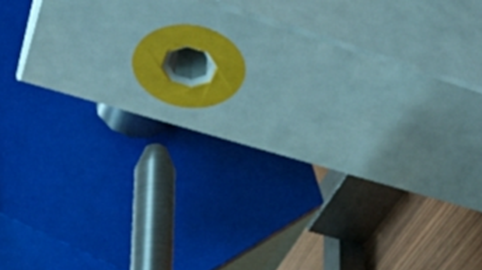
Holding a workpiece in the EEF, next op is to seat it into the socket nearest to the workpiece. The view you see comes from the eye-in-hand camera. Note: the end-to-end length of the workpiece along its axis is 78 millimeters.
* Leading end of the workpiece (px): (156, 147)
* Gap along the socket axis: 34.9 mm
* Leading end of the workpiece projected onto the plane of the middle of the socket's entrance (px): (170, 28)
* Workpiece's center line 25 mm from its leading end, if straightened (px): (144, 247)
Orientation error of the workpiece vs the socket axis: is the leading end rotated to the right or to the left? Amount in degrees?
Left, 4°
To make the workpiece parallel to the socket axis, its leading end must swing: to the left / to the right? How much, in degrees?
Right, 4°
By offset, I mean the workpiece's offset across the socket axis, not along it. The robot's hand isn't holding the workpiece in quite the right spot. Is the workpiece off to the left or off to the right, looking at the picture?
It's off to the left.
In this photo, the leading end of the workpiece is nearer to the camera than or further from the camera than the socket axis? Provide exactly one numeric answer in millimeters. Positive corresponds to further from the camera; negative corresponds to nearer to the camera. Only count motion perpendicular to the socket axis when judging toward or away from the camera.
-11.0
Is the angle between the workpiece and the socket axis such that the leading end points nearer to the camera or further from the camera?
Nearer
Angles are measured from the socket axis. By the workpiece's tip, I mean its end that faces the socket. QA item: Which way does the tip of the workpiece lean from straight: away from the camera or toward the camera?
The tip leans 15° toward the camera.
